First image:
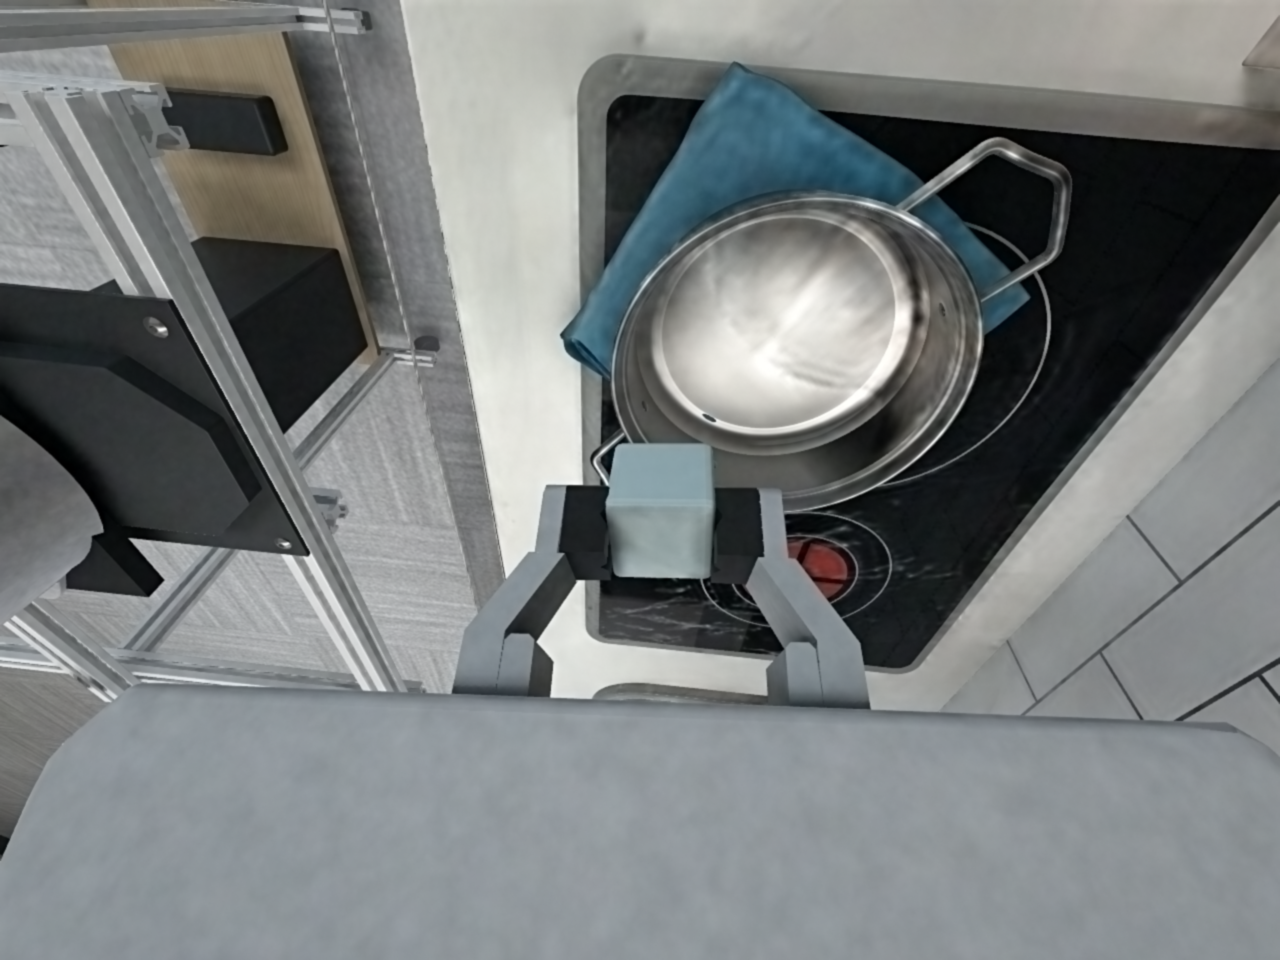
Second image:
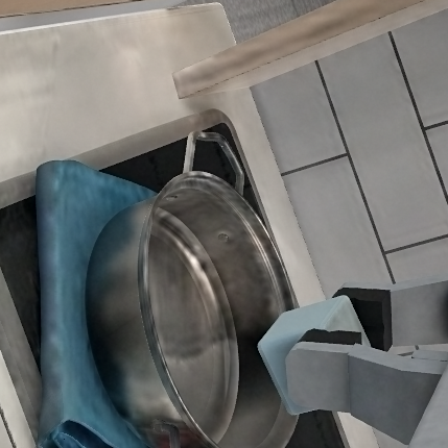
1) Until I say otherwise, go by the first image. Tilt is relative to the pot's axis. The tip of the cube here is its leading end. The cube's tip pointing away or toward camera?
away
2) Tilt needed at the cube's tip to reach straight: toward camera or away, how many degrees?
Toward, 2°
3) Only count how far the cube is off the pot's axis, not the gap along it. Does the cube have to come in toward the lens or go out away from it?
in
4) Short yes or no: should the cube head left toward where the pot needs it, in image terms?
No
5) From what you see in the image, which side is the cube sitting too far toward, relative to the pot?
The left
